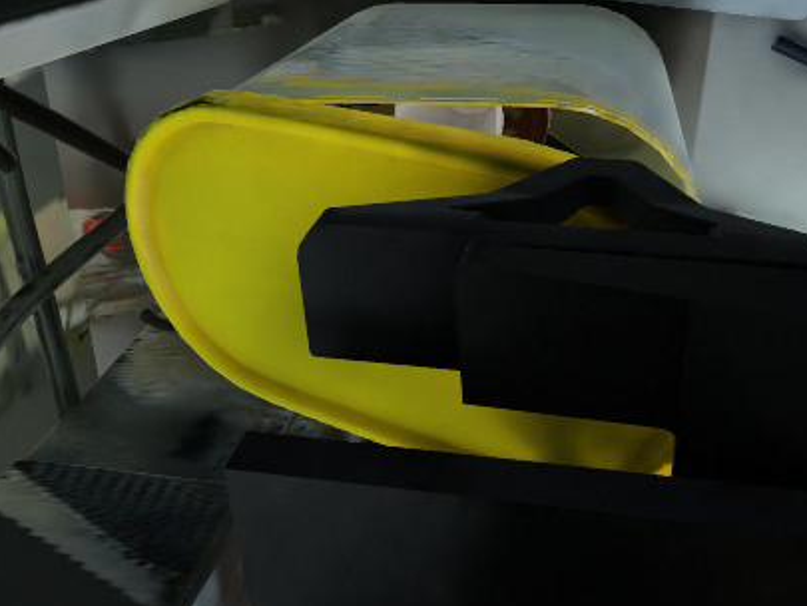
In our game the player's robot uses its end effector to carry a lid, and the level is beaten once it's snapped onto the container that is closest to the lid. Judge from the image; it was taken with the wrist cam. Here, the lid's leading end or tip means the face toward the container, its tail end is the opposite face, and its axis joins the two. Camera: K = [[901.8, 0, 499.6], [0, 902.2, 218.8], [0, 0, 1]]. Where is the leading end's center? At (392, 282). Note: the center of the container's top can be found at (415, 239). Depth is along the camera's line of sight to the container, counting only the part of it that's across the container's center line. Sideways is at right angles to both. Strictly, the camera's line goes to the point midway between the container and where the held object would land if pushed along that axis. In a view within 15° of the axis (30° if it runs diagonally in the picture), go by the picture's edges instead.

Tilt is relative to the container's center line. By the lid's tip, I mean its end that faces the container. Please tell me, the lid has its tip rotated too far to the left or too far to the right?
Too far to the right.
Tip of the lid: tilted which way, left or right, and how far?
18° to the right
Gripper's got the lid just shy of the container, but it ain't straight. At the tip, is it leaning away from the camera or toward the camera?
Toward
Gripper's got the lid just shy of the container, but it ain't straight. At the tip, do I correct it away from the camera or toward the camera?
Away
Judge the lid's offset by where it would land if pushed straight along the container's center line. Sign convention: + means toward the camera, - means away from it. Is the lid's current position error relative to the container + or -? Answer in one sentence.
The error is +.
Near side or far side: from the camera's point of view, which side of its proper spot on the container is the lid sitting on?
Near side
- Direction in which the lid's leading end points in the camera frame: [0.47, -0.40, 0.79]
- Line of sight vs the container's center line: 30°
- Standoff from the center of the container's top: 32.4 mm
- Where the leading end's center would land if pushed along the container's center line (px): (420, 225)
